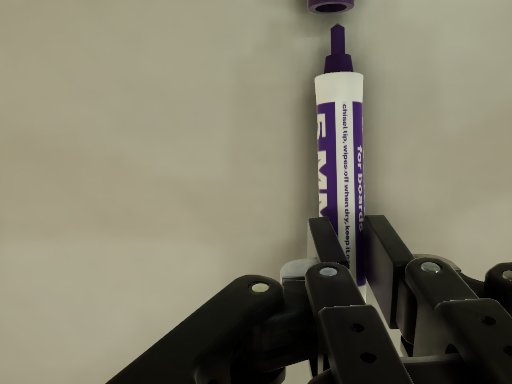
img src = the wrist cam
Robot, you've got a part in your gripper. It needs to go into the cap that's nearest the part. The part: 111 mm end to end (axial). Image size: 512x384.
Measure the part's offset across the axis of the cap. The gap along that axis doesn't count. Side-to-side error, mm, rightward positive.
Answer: 2.3 mm
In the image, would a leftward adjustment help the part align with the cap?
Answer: Yes
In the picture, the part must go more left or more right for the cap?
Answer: More left
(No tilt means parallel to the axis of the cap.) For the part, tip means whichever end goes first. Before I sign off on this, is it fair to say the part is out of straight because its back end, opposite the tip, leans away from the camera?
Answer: No
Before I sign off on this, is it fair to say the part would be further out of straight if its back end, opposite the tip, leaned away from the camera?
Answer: No
